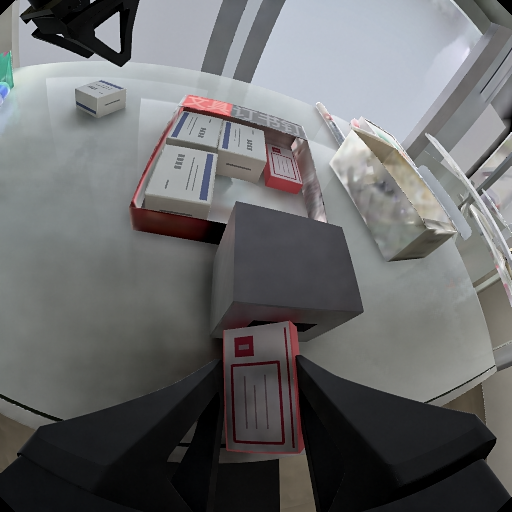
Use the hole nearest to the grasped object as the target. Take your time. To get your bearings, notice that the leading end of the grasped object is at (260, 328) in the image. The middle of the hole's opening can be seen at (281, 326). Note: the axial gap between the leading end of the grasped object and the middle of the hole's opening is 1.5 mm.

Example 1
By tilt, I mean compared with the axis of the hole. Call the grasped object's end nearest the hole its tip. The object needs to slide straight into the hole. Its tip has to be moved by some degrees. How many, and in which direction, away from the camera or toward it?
2 degrees, away from the camera.
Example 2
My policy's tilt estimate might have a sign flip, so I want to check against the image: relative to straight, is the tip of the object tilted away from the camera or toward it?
The tip is tilted toward the camera.
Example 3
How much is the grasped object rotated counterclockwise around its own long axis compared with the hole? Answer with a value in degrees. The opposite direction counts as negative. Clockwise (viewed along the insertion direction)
41
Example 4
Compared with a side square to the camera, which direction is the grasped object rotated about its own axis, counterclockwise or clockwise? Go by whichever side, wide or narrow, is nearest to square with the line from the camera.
Counterclockwise
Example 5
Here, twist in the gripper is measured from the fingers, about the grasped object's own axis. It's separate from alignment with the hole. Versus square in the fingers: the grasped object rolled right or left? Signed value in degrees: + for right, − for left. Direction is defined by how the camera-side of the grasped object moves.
-19
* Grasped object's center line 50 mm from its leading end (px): (266, 443)
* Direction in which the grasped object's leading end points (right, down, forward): [-0.05, -0.86, 0.51]
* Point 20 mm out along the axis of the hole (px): (284, 370)
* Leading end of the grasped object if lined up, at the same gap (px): (281, 330)
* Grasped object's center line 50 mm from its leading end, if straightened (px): (264, 444)
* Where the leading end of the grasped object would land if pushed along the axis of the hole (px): (259, 325)
